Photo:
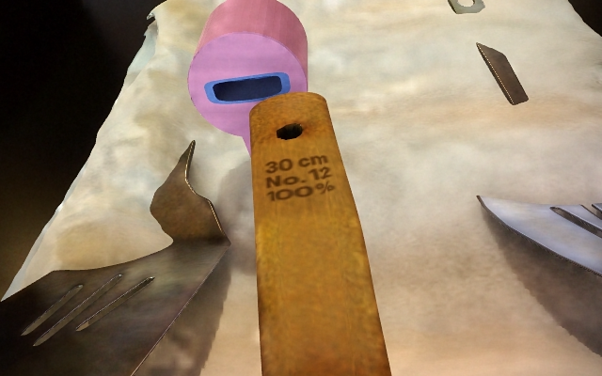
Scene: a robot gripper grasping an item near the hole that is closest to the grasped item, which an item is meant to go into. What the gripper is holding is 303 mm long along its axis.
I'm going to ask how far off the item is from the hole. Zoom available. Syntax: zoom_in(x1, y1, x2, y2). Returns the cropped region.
zoom_in(110, 0, 480, 370)
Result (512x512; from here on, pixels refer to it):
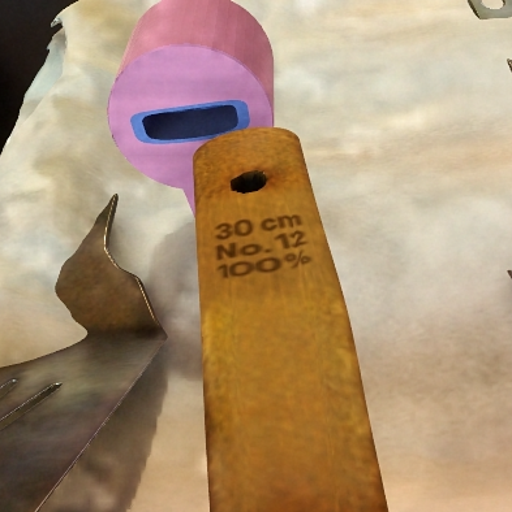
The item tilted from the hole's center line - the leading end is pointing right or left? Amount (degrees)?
left, 6 degrees
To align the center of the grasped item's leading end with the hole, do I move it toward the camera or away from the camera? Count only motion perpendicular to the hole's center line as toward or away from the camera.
away
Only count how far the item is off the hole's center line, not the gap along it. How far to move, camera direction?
8.9 mm away from the camera.
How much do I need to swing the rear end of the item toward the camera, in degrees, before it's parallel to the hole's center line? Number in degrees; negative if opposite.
-3
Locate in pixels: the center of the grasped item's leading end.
(244, 142)
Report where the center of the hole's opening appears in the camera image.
(190, 123)
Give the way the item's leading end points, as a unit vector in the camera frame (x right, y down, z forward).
[-0.10, -0.63, 0.77]
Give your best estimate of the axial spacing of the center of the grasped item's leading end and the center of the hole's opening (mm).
19.7 mm
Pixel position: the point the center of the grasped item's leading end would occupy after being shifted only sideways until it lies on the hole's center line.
(183, 170)
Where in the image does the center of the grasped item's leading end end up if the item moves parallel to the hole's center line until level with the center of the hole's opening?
(247, 97)
